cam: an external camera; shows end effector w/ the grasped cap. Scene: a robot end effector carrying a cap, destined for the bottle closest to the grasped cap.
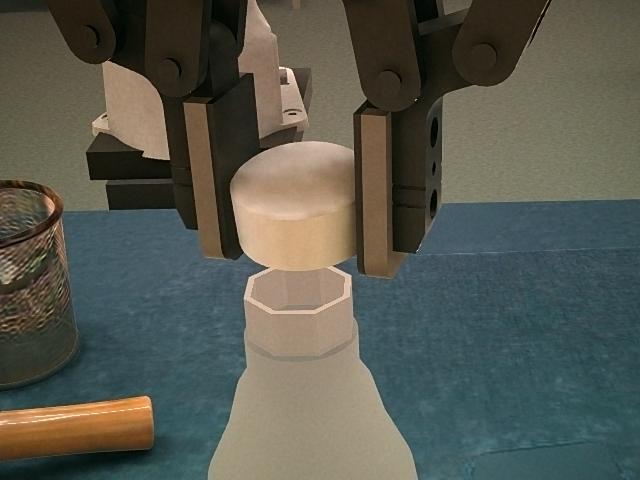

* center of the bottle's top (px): x=298, y=286
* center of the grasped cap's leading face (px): x=307, y=228
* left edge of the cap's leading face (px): x=238, y=237
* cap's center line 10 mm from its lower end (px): x=302, y=191
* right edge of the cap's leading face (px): x=376, y=220
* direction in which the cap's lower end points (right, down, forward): [0.11, 0.81, 0.58]
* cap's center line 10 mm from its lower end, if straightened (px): x=304, y=187
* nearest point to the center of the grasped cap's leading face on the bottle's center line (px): x=294, y=236
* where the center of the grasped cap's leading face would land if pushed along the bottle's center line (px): x=310, y=278
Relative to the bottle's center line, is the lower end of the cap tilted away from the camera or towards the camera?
away
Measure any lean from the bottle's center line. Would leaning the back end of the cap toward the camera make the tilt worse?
Yes
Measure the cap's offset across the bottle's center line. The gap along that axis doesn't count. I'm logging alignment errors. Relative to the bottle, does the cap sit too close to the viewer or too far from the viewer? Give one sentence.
It sits too far from the viewer.
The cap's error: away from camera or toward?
Away from the camera.
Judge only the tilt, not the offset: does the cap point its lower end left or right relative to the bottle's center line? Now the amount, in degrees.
3 deg right
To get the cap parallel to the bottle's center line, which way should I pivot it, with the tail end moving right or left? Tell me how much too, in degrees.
3 deg right
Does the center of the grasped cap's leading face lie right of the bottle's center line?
yes
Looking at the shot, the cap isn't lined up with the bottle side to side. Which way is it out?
Right
